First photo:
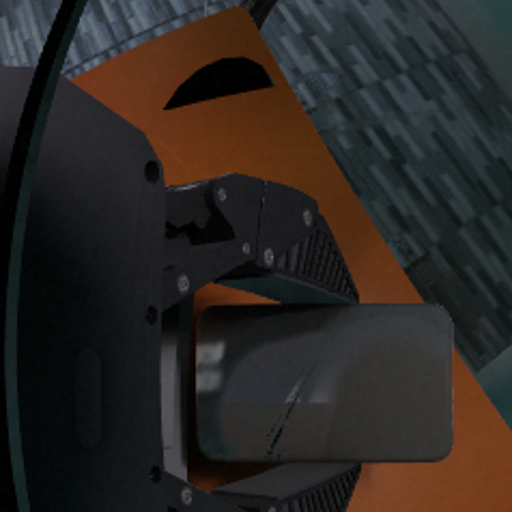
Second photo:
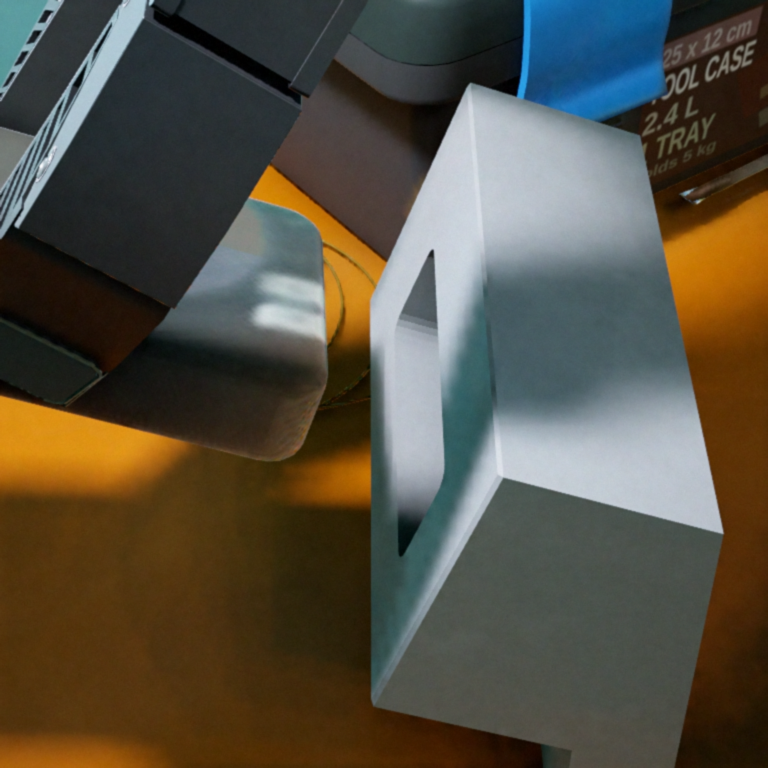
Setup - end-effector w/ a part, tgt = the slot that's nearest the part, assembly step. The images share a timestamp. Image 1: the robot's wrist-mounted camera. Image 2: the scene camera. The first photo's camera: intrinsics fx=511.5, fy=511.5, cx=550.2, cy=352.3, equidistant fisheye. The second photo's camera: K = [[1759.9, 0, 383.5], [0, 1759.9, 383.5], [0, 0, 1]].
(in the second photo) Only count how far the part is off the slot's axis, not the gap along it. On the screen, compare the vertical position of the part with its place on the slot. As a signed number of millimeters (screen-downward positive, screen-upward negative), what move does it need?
+5.3 mm
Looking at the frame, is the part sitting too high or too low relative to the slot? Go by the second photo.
Too high
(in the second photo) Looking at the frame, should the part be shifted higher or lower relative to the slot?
Lower
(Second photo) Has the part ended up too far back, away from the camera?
Yes
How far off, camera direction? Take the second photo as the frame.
2.3 mm too far from the camera.
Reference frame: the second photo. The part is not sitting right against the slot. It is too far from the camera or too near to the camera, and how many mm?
Too far from the camera, by 2.3 mm.
